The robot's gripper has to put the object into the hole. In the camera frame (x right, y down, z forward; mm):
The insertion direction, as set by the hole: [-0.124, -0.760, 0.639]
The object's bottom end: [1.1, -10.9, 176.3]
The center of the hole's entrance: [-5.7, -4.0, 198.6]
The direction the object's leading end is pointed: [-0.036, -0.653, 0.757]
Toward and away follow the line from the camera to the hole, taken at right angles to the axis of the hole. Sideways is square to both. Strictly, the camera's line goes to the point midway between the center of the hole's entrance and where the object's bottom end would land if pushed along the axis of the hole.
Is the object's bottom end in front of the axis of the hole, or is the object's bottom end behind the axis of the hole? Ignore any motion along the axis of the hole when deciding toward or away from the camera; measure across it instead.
In front
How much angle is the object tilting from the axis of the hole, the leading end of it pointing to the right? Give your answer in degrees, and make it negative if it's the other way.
4.1
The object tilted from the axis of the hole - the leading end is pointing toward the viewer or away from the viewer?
Away
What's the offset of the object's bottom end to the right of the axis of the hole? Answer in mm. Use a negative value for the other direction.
7.6
